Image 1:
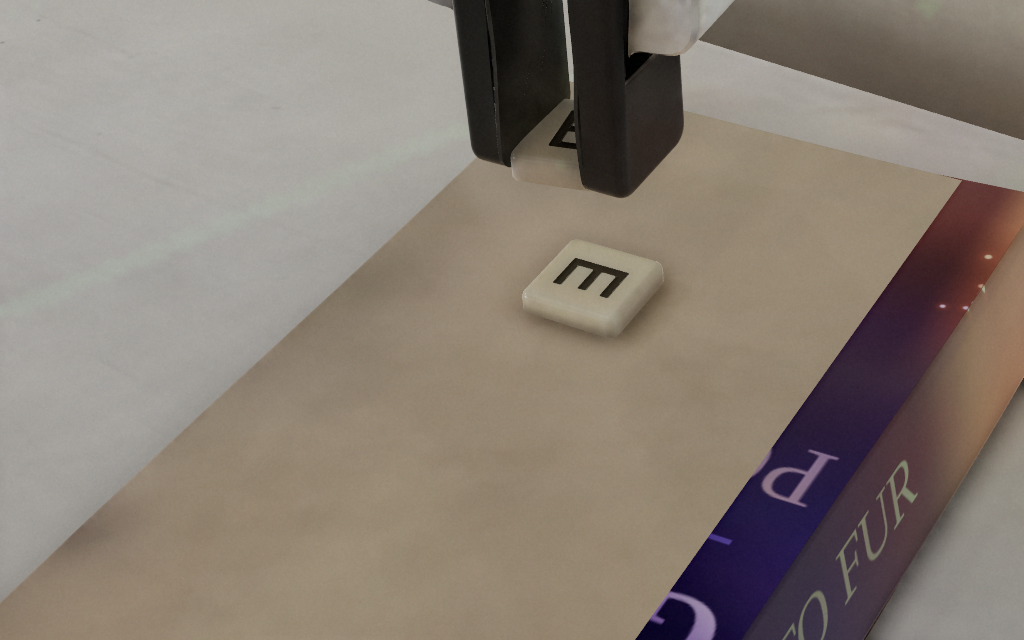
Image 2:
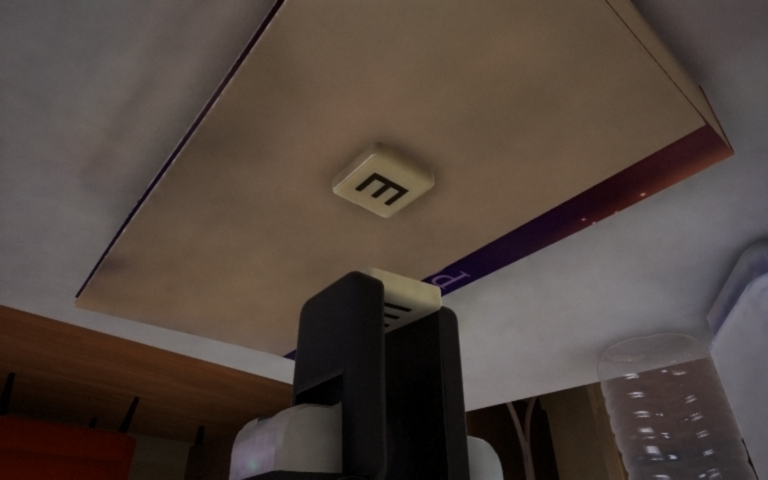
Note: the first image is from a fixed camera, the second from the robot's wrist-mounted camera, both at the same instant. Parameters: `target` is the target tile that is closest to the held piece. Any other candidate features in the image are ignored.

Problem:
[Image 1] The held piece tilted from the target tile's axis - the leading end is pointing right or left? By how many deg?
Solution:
right, 1°
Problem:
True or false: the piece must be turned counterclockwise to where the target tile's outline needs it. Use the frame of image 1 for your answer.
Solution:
False
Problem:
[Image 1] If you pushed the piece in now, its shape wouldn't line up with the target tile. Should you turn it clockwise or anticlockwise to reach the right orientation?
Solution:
Turn it clockwise.
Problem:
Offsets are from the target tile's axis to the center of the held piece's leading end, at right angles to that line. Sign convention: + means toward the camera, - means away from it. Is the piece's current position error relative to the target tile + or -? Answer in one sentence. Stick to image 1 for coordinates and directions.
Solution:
The error is +.
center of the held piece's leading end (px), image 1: (584, 156)
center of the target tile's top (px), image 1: (592, 277)
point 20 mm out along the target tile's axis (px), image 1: (585, 183)
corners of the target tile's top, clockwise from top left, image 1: (572, 234), (666, 261), (613, 322), (517, 293)
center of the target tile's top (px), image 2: (383, 189)
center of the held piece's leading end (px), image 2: (383, 294)
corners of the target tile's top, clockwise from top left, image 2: (329, 193), (377, 151), (438, 185), (387, 221)
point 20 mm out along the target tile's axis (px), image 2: (384, 257)
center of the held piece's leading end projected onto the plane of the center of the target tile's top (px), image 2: (382, 197)
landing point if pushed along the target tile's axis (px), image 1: (594, 288)
